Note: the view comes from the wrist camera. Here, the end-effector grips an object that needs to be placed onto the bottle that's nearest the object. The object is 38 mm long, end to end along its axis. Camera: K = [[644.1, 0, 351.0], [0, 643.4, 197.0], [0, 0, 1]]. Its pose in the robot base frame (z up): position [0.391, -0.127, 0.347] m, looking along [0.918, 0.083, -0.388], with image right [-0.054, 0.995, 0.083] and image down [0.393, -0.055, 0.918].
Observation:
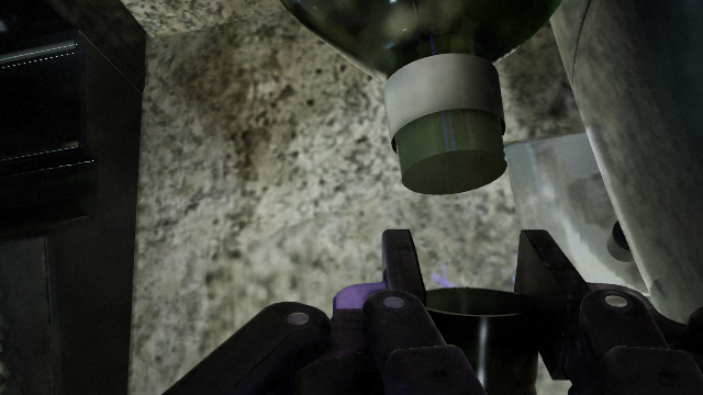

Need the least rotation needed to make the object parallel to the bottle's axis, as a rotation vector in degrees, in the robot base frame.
[-3, -27, 0]
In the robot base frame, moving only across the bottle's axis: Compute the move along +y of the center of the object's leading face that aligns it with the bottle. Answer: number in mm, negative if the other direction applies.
0.1
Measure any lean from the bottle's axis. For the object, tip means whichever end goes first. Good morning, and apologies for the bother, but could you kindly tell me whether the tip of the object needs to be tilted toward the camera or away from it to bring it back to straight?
Away
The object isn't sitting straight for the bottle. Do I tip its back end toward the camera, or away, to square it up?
Toward
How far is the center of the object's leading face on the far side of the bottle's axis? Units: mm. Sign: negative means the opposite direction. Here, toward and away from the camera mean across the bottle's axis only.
0.3
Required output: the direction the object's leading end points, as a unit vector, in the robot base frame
[-0.46, 0.06, -0.89]
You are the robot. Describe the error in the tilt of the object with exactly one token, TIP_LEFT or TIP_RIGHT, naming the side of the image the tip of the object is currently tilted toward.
TIP_RIGHT
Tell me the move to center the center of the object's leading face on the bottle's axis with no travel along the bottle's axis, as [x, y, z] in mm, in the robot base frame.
[-0.3, 0.1, 0.0]
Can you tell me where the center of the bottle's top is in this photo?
(453, 174)
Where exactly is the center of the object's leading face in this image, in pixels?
(473, 300)
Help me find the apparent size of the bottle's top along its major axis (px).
108
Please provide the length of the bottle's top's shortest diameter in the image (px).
43
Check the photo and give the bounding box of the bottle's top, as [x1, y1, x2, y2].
[401, 149, 507, 195]
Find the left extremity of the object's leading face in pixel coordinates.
(409, 297)
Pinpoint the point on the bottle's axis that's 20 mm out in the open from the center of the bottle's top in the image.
(465, 247)
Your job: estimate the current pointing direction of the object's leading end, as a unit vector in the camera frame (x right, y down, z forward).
[0.01, -1.00, -0.07]
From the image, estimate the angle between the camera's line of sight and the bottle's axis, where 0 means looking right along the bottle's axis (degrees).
66
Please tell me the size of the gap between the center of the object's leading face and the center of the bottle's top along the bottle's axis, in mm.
33.2
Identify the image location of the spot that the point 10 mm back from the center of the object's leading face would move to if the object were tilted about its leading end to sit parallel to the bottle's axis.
(479, 342)
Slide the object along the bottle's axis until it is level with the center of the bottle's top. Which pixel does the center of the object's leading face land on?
(453, 174)
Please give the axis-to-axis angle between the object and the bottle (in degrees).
27
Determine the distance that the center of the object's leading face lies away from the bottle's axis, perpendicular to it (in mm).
0.3
